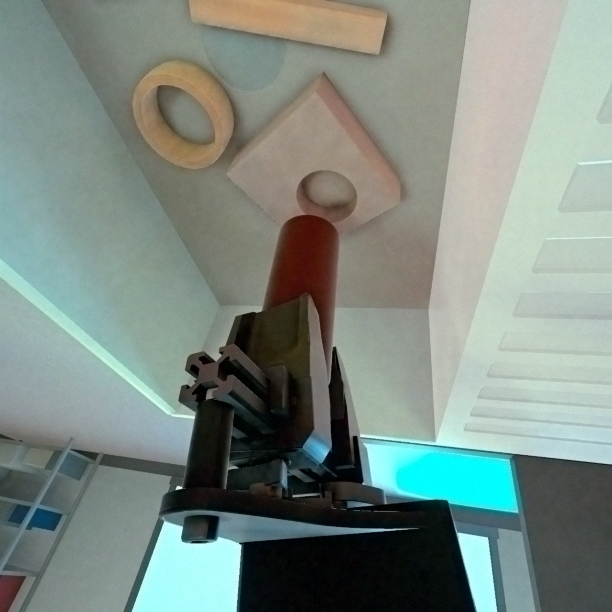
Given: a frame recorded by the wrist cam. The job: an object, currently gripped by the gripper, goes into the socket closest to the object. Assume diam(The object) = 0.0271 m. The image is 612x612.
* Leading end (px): x=309, y=238
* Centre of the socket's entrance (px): x=326, y=198
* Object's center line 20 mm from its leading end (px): x=304, y=272
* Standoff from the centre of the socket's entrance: 22 mm
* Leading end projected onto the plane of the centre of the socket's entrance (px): x=316, y=208
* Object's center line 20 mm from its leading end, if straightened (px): x=301, y=271
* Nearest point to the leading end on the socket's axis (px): x=319, y=228

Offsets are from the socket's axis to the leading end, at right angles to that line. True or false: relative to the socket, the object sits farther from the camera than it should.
True

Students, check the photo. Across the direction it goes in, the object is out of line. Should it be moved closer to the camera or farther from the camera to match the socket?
Closer

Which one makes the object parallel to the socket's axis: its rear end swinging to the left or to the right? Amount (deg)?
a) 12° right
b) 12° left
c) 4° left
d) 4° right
c

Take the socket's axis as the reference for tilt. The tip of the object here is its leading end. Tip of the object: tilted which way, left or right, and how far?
4° to the left
